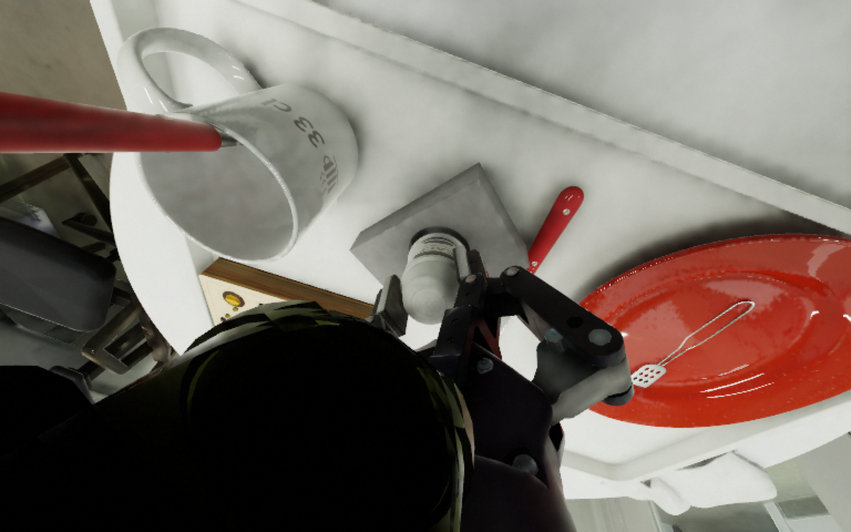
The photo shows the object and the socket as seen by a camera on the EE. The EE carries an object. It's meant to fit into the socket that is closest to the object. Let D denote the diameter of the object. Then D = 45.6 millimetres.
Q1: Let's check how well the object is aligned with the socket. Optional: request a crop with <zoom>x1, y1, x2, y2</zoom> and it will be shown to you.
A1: <zoom>320, 130, 550, 360</zoom>
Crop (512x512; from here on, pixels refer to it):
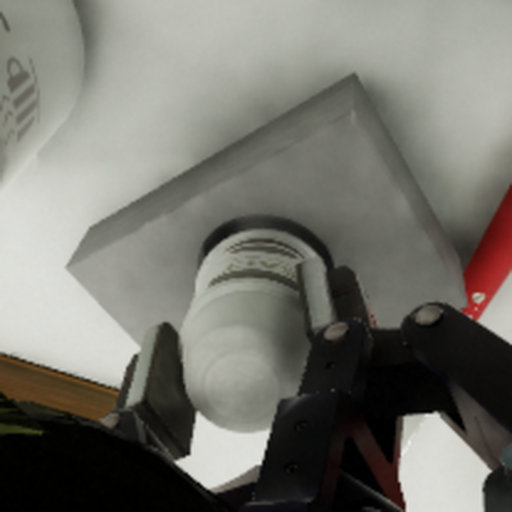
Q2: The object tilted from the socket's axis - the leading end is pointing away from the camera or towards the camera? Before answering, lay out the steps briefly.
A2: Leading end at (263, 294)
50 mm back along its center line: (249, 353)
If it were straight, that would be at (241, 404)
The difference has a component of 43.4 px towards the camera
At about 2.54 px/mm, that's 43.4 / 2.54 = 17.1 mm
Its tail end leans asin(17.1 / 50) = 20° that way, so its leading end points away from the camera
Final answer: away
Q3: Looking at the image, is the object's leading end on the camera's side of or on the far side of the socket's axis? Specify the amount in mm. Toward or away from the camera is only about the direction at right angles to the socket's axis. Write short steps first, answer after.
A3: Leading end at (263, 294), socket at (265, 274)
Gap along the axis ≈ 10.7 mm
Pushed straight in, it lands at (266, 275)
Its miss has a component of 1.1 px away from the camera
Scale that way ≈ 2.28 px/mm
Offset = 1.1 / 2.28 = 0.5 mm
Final answer: far side, 0.5 mm
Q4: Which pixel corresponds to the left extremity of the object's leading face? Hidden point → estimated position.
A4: (196, 281)
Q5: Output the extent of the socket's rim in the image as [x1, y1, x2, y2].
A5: [197, 214, 335, 326]
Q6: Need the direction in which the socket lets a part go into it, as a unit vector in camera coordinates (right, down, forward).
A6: [0.16, -0.63, 0.76]
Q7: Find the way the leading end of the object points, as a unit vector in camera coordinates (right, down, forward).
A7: [0.11, -0.33, 0.94]
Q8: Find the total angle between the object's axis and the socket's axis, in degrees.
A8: 20 deg
